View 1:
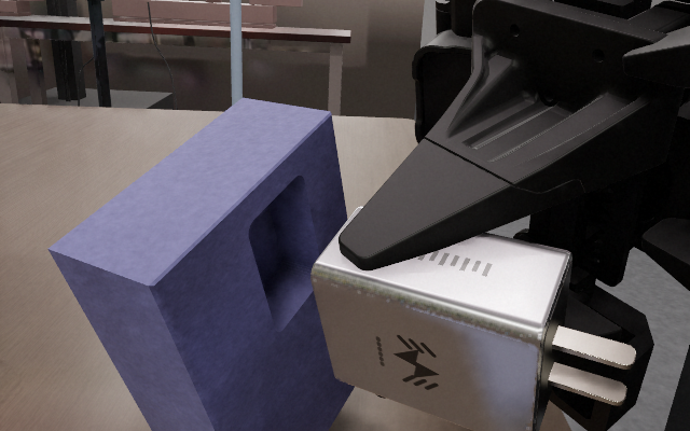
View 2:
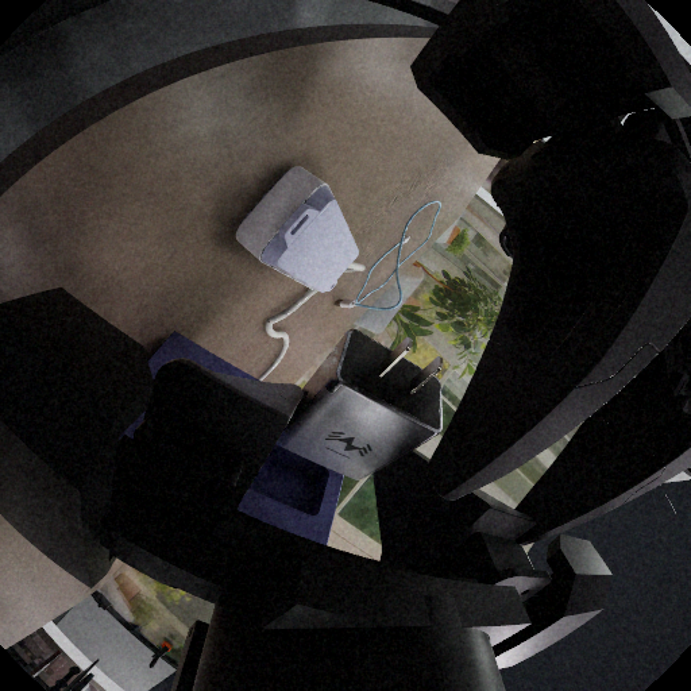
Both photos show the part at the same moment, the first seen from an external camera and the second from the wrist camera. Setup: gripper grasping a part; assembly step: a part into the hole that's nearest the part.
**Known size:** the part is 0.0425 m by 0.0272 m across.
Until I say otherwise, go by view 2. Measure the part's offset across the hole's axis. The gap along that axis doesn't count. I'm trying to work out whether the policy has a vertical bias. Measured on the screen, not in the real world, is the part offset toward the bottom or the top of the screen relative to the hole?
Top

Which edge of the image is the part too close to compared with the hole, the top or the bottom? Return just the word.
top

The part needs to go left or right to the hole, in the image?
Left
